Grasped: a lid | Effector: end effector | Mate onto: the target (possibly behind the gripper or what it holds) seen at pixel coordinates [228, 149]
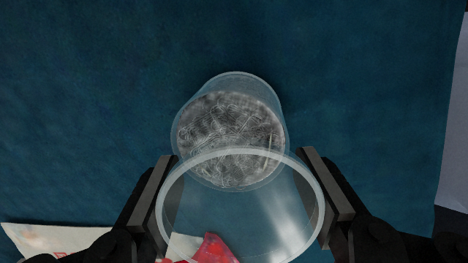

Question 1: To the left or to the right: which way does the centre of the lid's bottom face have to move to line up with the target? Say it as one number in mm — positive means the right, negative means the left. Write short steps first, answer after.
Leading end at (239, 206), target at (228, 149)
Gap along the axis ≈ 25.3 mm
Pushed straight on, it lands at (244, 165)
Its miss has a component of 19.0 px to the right
Scale that way ≈ 2.04 px/mm
Offset = 19.0 / 2.04 = 9.3 mm
Answer: -9.3
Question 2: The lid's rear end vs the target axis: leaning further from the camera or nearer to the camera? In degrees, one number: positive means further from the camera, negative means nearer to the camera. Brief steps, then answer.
If it were straight, the lid would be seen about 50° from end-on
It's seen about 44° from end-on
Its rear end leans 50 - 44 = 6° nearer to the camera, so its leading end points further from the camera
Answer: -6
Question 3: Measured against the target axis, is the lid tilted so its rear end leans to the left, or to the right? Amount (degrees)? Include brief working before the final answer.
Leading end at (239, 206)
10 mm back along its center line: (240, 229)
If it were straight, that would be at (237, 230)
The difference has a component of 3.3 px to the right
At about 2.96 px/mm, that's 3.3 / 2.96 = 1.1 mm
Its rear end leans asin(1.1 / 10) = 6° that way, so its leading end points to the left
Answer: 6 degrees right
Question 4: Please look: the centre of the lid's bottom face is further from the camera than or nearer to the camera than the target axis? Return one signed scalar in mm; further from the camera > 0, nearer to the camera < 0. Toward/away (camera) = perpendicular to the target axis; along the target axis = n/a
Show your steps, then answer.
Leading end at (239, 206), target at (228, 149)
Gap along the axis ≈ 25.3 mm
Pushed straight on, it lands at (244, 165)
Its miss has a component of 13.7 px further from the camera
Scale that way ≈ 1.65 px/mm
Offset = 13.7 / 1.65 = 8.3 mm
Answer: 8.3
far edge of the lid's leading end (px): (229, 257)
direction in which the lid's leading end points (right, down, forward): [-0.01, -0.39, 0.92]
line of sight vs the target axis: 34 degrees
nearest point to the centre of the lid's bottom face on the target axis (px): (218, 186)
